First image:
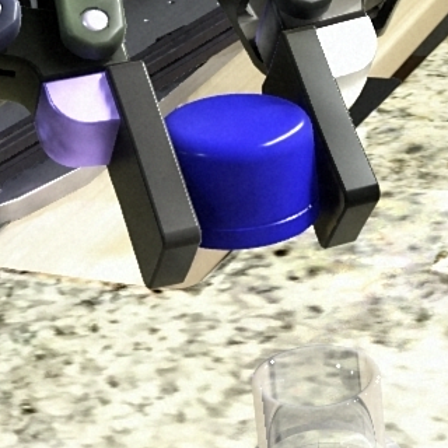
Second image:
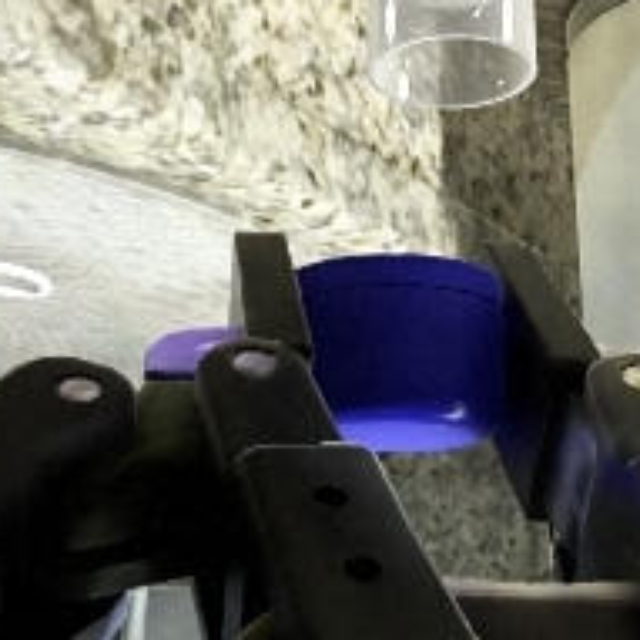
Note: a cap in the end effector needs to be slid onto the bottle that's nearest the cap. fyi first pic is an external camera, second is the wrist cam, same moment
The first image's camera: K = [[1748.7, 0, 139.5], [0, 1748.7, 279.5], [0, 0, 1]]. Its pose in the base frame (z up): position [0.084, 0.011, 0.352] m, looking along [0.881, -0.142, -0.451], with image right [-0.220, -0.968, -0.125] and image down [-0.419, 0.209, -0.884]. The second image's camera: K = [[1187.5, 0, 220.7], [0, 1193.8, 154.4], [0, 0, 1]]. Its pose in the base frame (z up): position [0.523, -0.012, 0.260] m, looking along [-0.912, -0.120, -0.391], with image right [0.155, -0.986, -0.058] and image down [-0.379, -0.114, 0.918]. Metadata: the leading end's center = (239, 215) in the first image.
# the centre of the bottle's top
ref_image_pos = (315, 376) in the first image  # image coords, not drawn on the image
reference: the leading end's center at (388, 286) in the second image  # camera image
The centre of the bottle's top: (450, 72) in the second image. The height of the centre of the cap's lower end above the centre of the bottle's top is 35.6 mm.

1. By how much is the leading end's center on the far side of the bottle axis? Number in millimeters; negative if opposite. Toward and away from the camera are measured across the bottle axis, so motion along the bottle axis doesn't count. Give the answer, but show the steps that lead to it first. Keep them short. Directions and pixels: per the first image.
The first image: leading end at (239, 215), bottle at (315, 376)
The second image: leading end at (388, 286), bottle at (450, 72)
Let g be the gap along the axis, d the offset away from the first image's camera, and s the offset to the right in the first image
s ≈ -11.3 mm
In the first image it looks 31.2 mm out along the axis: 0.86 g + 0.51 d + 0.01 s = 31.2
In the second image it looks 28.4 mm out along the axis: 0.89 g - 0.38 d + 0.25 s = 28.4
Solving: g = 35.6 mm, d = 1.3 mm
Final answer: 1.3
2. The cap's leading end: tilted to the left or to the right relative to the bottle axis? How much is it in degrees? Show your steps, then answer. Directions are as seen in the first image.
Leading end at (239, 215)
10 mm back along its center line: (235, 166)
If it were straight, that would be at (234, 166)
The difference has a component of 1.6 px to the right
At about 5.43 px/mm, that's 1.6 / 5.43 = 0.3 mm
Its tail end leans asin(0.3 / 10) = 2° that way, so its leading end points to the left
Final answer: left, 2°
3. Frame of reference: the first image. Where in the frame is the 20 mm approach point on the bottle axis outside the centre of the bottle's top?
(307, 286)
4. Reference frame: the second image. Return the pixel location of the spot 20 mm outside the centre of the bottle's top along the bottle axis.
(452, 197)
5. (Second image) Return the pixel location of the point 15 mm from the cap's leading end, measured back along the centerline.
(391, 398)
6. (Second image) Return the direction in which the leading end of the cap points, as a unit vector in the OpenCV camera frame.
[0.03, -0.92, 0.38]
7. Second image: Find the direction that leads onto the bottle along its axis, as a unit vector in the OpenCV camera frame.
[0.06, -0.92, 0.39]
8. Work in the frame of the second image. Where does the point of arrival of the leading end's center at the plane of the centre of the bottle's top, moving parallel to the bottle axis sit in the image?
(389, 51)
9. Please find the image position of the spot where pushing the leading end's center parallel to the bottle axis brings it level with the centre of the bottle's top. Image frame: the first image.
(257, 379)
